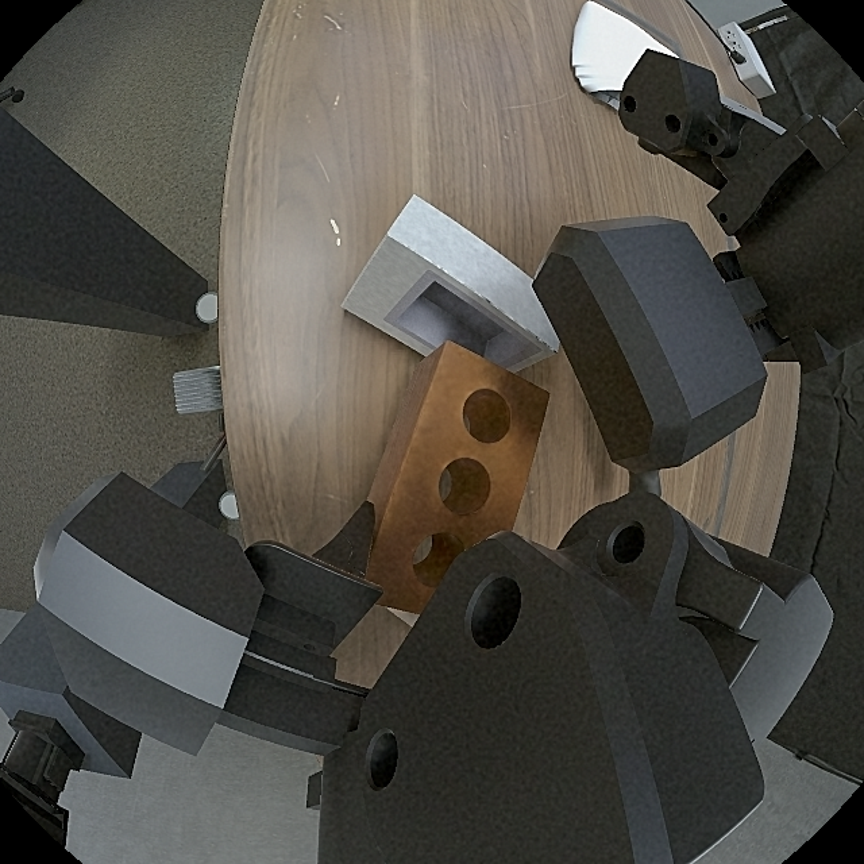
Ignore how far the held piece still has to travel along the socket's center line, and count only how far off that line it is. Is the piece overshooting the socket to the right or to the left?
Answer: right

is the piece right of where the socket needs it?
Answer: yes

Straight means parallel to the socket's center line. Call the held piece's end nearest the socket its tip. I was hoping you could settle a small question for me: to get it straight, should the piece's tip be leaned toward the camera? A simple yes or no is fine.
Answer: No

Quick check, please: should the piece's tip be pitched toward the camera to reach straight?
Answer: No

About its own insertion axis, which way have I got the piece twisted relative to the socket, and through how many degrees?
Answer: Counterclockwise, through 6.0 degrees.
